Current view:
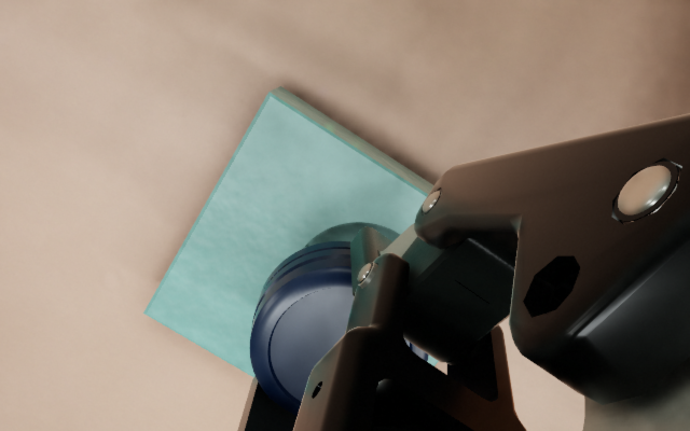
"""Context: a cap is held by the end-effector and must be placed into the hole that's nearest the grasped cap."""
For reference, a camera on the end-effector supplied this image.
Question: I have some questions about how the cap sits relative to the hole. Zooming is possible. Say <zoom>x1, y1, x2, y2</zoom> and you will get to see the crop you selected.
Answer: <zoom>180, 100, 500, 420</zoom>
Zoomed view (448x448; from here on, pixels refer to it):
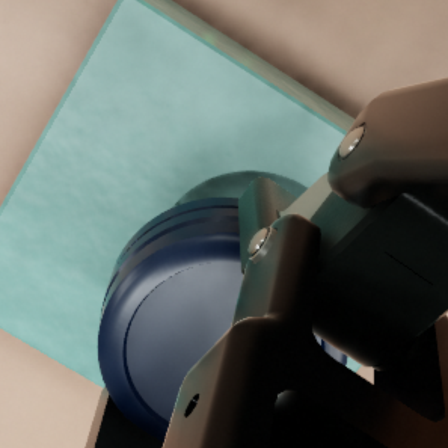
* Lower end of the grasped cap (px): [220, 301]
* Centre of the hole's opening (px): [252, 262]
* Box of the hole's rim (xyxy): [156, 170, 350, 346]
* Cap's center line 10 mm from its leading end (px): [222, 326]
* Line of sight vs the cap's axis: 27.3 degrees
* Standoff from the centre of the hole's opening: 0.0301 m
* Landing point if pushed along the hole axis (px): [233, 239]
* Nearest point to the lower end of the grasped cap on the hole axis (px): [242, 328]
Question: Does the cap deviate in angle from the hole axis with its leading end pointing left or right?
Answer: Left
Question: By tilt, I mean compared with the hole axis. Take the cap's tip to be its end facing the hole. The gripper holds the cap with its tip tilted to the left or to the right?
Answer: The tip is tilted to the left.
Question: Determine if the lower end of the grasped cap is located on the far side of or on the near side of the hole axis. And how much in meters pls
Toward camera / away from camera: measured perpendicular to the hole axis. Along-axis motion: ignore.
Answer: Near side, 0.0051 m
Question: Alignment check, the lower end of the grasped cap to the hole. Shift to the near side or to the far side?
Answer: Far side
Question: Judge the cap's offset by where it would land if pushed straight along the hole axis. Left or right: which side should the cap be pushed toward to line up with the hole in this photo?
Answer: right
